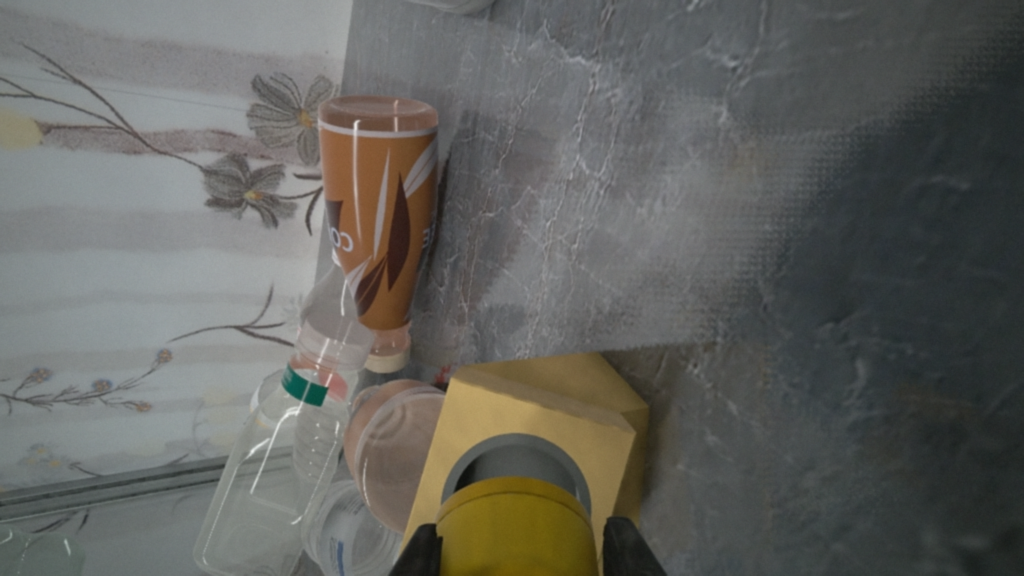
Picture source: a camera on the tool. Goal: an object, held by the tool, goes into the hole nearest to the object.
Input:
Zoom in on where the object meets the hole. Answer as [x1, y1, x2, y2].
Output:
[300, 196, 680, 576]
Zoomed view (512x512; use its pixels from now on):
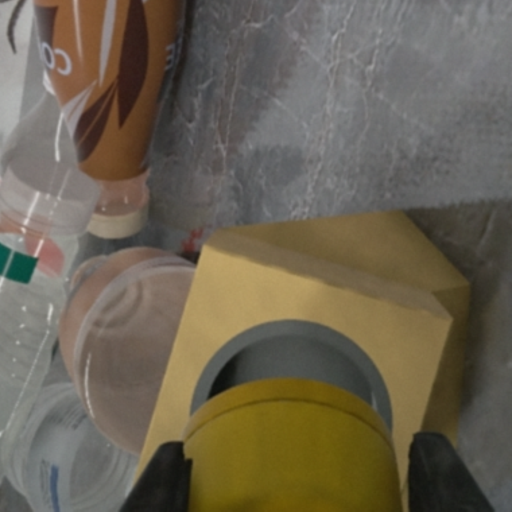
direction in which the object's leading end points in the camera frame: [0.00, -0.43, 0.90]
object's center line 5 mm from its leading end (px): (286, 488)
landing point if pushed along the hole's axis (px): (289, 370)
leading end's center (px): (286, 456)

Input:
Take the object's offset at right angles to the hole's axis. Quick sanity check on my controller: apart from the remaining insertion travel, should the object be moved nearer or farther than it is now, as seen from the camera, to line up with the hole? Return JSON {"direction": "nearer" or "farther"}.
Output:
{"direction": "farther"}

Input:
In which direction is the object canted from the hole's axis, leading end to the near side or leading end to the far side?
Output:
near side

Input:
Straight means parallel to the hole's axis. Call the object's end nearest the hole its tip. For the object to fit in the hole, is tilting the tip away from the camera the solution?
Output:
Yes
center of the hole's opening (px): (290, 421)
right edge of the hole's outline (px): (378, 424)

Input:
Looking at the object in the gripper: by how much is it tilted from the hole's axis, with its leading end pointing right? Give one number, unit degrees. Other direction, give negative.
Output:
-1
